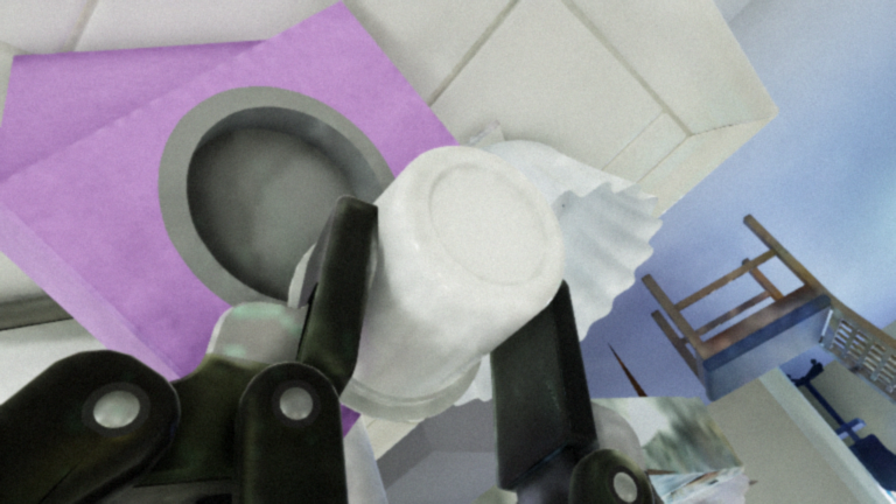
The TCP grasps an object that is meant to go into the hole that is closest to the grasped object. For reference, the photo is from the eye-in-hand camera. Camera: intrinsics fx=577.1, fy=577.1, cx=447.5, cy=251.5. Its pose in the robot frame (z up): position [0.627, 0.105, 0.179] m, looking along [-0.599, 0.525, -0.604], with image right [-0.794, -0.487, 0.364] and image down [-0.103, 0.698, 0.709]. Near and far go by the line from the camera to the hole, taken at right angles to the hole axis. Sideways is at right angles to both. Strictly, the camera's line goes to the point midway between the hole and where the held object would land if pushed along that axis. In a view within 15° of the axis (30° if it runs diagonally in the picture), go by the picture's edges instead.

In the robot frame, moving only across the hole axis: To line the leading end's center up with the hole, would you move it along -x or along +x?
+x

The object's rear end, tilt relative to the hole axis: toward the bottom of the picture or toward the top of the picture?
up

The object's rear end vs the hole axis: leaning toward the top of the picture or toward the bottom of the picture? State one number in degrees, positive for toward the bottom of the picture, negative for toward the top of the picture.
-11.3

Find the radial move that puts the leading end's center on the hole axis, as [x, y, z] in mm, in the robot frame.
[19.9, -12.7, -25.8]

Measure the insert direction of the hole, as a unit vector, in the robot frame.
[0.00, 0.90, -0.44]

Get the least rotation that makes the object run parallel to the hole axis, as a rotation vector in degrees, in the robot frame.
[-9, -3, -6]

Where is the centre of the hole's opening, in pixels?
(298, 201)

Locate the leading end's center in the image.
(391, 316)

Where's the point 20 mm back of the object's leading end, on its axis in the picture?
(429, 280)

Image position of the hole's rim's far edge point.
(369, 164)

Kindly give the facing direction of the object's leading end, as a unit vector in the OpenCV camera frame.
[-0.47, 0.46, 0.75]

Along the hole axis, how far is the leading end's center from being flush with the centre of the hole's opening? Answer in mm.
5.8 mm

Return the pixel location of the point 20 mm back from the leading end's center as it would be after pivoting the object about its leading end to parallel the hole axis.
(441, 294)

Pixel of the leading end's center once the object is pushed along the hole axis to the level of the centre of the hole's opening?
(379, 322)
